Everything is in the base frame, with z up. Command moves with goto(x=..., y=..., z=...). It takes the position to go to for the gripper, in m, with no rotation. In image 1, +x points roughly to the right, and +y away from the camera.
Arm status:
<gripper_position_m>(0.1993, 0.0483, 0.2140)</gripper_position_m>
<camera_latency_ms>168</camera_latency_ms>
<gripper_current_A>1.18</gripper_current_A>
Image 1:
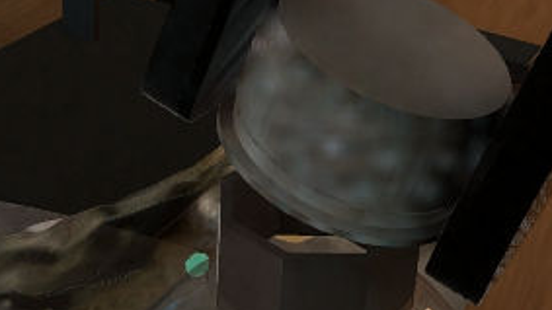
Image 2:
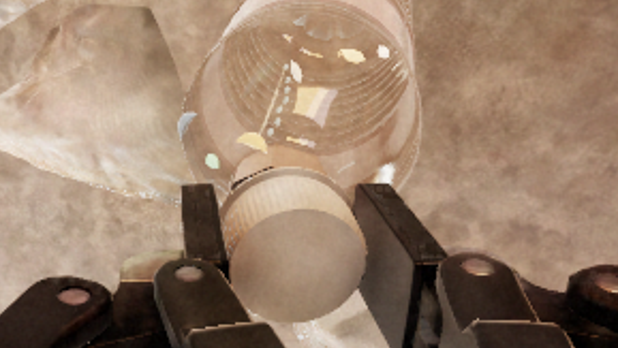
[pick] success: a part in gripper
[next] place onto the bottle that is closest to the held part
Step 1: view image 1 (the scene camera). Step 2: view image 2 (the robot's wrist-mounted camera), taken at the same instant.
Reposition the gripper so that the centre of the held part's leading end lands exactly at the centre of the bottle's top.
goto(x=0.1969, y=0.0494, z=0.2070)
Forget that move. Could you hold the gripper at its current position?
goto(x=0.1993, y=0.0483, z=0.2140)
